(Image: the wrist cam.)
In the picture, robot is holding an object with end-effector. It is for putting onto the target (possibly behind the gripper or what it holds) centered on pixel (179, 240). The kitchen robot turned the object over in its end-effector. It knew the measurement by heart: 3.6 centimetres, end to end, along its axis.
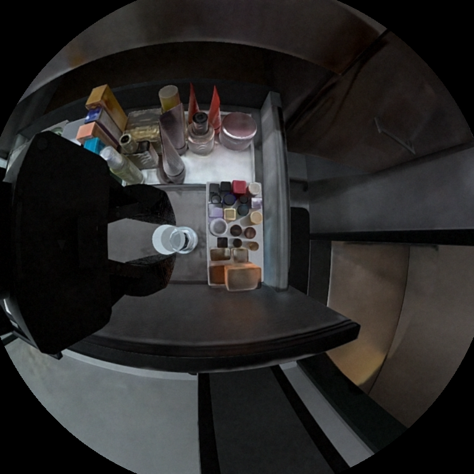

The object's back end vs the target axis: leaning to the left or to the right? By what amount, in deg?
1° left
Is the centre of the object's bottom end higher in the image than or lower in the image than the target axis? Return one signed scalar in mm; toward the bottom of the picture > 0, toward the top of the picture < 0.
-2.3
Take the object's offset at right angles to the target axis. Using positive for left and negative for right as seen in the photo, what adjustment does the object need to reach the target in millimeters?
-6.0 mm
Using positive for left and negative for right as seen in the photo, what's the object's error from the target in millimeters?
+6.0 mm
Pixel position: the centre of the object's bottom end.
(172, 239)
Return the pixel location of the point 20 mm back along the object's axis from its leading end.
(169, 239)
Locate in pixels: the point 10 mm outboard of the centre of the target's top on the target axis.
(177, 240)
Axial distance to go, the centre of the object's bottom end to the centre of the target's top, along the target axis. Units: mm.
Hard to tell when looking along the axis: roughly 7 to 31 mm. A look from the side would help.
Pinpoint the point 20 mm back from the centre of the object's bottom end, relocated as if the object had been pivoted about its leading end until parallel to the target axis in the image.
(169, 239)
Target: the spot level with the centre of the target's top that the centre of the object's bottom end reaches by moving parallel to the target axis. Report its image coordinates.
(174, 238)
